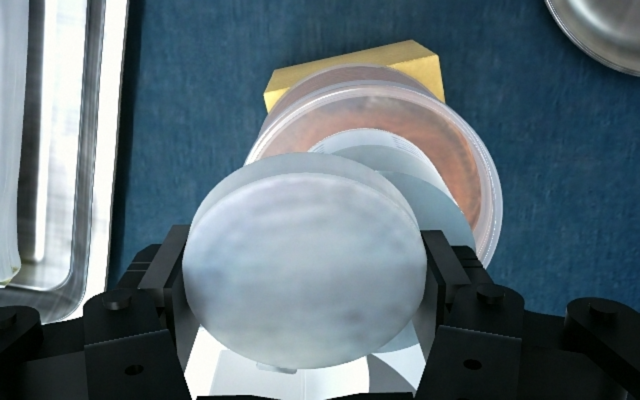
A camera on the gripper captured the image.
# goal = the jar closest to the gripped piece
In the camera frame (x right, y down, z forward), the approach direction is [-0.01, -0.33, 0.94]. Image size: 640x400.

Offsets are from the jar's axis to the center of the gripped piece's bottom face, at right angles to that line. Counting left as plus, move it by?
-16 mm
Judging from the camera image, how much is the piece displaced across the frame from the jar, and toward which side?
16 mm toward the left
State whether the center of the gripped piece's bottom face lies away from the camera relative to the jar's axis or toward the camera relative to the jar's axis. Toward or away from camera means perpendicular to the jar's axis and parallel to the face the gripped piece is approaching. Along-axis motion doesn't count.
Toward
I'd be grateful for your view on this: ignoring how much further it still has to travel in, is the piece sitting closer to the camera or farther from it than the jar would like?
closer
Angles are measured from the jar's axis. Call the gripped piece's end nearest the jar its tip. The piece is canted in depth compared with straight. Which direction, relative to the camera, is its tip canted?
Toward the camera
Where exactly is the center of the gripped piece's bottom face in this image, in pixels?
(305, 254)
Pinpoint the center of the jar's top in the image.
(375, 267)
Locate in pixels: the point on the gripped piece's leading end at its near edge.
(291, 151)
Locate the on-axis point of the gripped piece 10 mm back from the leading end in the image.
(305, 282)
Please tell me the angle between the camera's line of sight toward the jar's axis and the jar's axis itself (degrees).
26
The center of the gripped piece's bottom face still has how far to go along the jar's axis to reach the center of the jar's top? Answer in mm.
7 mm
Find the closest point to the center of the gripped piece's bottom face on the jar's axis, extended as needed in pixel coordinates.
(378, 280)
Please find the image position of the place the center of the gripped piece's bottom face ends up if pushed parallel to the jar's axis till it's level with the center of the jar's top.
(305, 242)
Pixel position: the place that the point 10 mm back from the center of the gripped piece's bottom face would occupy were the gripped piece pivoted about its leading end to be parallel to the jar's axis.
(304, 274)
